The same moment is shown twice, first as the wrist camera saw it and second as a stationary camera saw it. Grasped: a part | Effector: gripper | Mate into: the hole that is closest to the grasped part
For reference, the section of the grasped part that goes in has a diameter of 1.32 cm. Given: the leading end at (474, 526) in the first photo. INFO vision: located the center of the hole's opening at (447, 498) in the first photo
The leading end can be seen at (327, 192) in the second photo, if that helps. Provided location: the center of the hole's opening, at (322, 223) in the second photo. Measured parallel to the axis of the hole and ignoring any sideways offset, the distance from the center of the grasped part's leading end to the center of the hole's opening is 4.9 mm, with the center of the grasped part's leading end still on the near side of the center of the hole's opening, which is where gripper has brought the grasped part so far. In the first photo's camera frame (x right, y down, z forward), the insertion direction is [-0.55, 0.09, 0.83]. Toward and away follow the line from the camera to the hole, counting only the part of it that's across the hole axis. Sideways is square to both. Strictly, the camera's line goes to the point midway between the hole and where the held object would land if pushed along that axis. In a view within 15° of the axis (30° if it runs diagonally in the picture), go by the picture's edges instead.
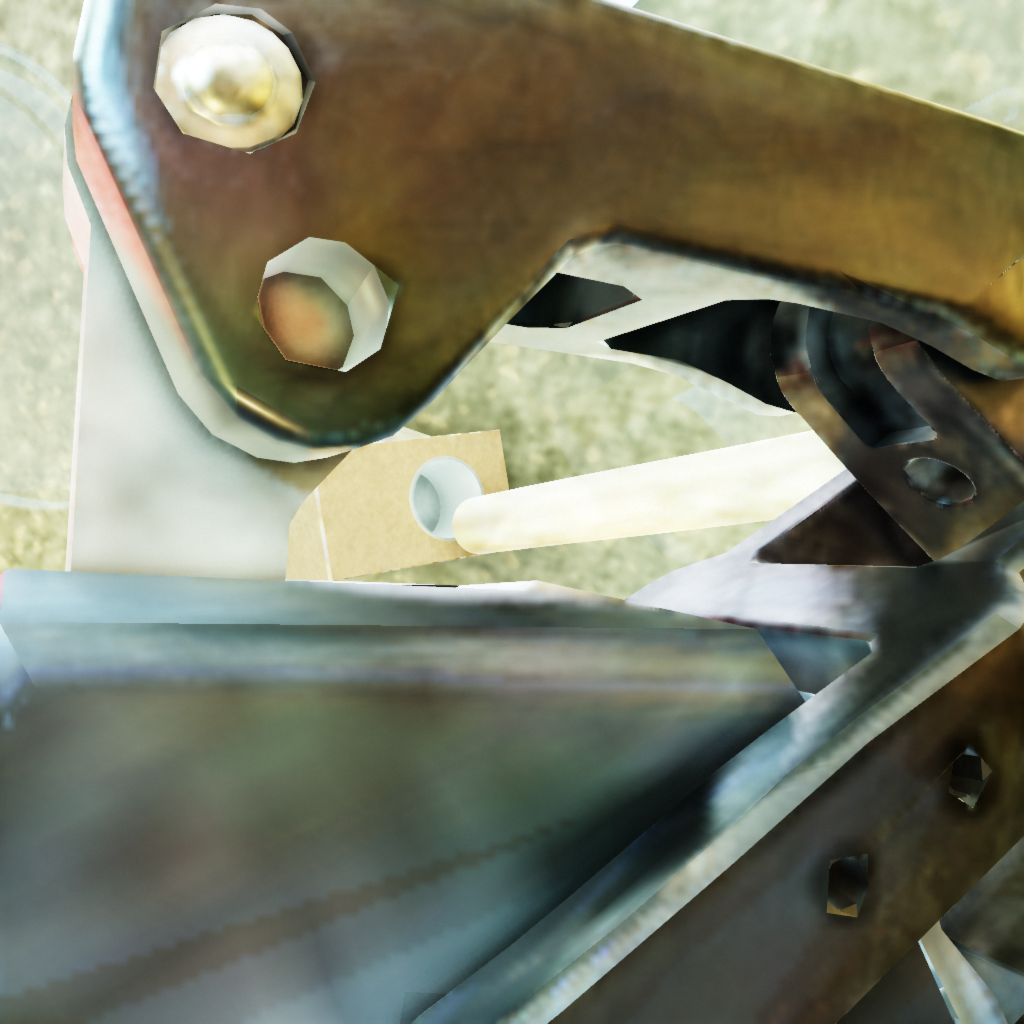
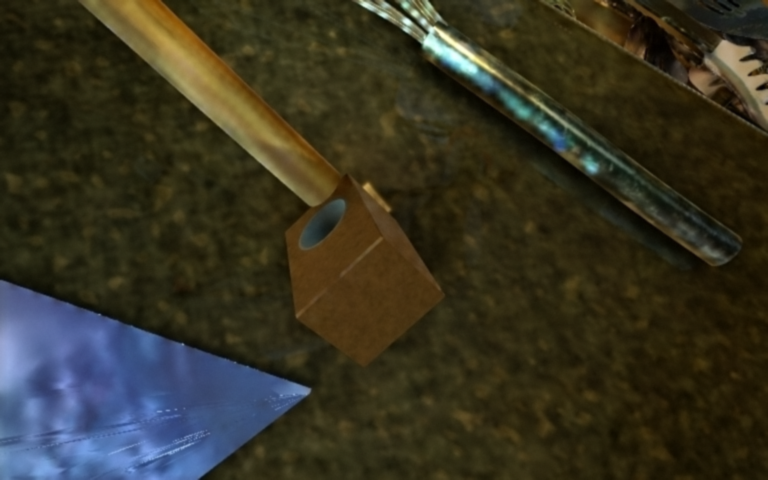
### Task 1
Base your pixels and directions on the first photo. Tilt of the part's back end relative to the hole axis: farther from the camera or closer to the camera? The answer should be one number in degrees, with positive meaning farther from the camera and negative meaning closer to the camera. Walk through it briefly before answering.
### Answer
If it were straight, the part would be seen about 32° from end-on
It's seen about 30° from end-on
Its back end leans 32 - 30 = 2° closer to the camera, so its leading end points farther from the camera
Final answer: -2
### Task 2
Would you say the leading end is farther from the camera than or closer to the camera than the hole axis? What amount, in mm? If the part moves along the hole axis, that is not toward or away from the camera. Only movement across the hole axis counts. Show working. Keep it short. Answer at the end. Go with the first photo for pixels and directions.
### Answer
The first photo: leading end at (474, 526), hole at (447, 498)
The second photo: leading end at (327, 192), hole at (322, 223)
Let g be the gap along the axis, d the offset away from the first photo's camera, and s the offset downward in the first photo
s ≈ 7.5 mm
In the first photo it looks 4.6 mm out along the axis: 0.51 g + 0.86 d - 0.03 s = 4.6
In the second photo it looks 5.0 mm out along the axis: 0.93 g + 0.35 d - 0.07 s = 5.0
Solving: g = 4.9 mm, d = 2.7 mm
Final answer: 2.7 mm farther
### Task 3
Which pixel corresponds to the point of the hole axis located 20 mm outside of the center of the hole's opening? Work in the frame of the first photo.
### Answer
(493, 488)
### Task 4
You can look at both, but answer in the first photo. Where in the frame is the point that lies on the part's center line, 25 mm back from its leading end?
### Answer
(532, 516)
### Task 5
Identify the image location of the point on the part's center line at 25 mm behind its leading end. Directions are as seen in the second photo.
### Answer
(262, 133)
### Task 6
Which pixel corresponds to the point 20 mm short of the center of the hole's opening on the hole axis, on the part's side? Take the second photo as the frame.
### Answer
(271, 178)
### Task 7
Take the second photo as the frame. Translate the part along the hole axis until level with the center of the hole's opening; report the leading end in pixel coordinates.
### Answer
(338, 202)
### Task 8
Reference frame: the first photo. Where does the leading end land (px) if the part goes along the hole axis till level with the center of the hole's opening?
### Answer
(463, 528)
